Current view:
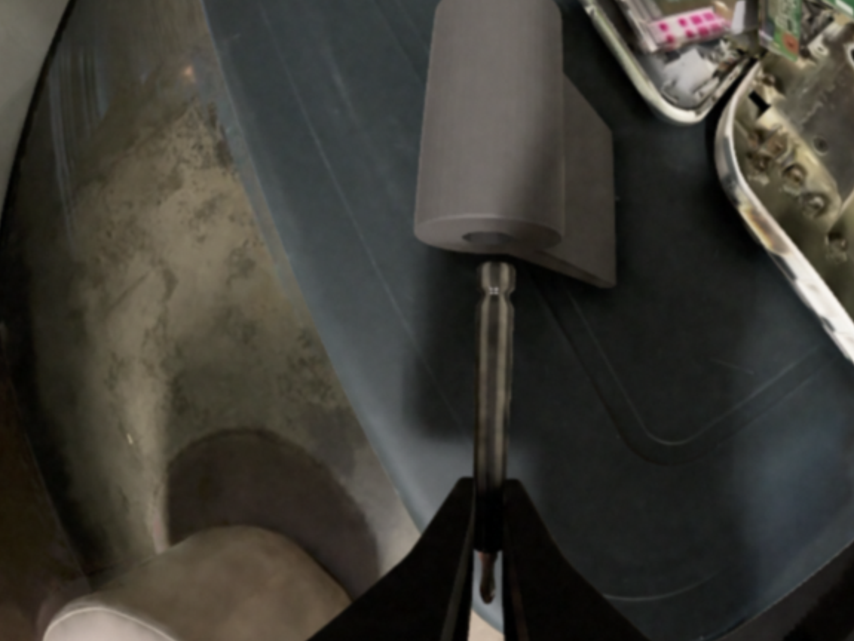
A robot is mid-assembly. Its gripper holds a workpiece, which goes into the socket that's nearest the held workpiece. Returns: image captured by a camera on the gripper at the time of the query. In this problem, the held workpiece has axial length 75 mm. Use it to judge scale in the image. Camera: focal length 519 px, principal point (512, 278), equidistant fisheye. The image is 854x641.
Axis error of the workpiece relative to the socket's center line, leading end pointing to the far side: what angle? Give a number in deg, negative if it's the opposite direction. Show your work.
Leading end at (496, 264)
50 mm back along its center line: (489, 501)
If it were straight, that would be at (489, 504)
The difference has a component of 2.8 px to the far side
At about 1.24 px/mm, that's 2.8 / 1.24 = 2.3 mm
Its back end leans asin(2.3 / 50) = 3° that way, so its leading end points to the near side
Answer: -3
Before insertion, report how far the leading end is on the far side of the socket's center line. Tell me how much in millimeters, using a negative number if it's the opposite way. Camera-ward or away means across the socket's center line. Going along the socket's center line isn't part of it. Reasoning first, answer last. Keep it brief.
Leading end at (496, 264), socket at (488, 238)
Gap along the axis ≈ 4.6 mm
Pushed straight in, it lands at (496, 243)
Its miss has a component of 4.5 px to the far side
Scale that way ≈ 1.15 px/mm
Offset = 4.5 / 1.15 = 3.9 mm
Answer: 3.9
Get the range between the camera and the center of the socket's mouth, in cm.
10.5 cm
